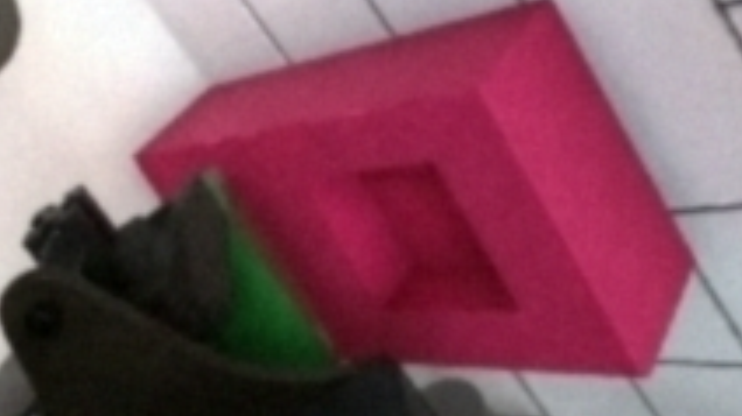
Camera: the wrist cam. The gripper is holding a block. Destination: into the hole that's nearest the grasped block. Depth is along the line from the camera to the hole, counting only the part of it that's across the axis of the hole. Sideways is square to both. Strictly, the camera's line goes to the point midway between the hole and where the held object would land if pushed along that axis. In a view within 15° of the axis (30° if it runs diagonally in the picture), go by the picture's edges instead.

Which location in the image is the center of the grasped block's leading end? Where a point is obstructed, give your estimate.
[274, 261]

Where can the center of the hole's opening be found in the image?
[405, 242]

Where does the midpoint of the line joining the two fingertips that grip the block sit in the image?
[229, 302]

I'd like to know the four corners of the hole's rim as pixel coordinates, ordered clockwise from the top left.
[301, 179], [433, 161], [521, 311], [381, 310]

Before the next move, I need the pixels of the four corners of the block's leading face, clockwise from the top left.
[212, 166], [303, 286], [347, 373], [239, 231]

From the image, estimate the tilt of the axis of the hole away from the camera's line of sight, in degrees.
53.5°

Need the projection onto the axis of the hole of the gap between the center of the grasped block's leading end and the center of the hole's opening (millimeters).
22.8 mm

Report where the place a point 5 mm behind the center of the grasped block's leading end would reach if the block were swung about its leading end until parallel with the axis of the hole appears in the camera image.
[260, 278]

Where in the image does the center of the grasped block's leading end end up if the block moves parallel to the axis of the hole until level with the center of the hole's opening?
[332, 193]

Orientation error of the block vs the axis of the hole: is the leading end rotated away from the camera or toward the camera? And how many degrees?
toward, 35.5°

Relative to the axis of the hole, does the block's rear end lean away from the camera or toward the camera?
away

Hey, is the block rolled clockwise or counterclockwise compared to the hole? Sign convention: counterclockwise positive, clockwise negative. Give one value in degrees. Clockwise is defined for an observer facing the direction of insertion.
-0.5

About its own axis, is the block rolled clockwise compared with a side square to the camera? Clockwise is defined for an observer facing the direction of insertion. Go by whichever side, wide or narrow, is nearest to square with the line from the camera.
yes

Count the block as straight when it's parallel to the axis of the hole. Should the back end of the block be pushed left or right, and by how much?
Right, 13.9°

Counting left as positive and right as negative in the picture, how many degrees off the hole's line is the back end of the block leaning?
13.9°

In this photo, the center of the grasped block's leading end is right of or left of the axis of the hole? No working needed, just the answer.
left

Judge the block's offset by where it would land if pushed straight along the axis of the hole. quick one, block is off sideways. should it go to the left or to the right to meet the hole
to the right
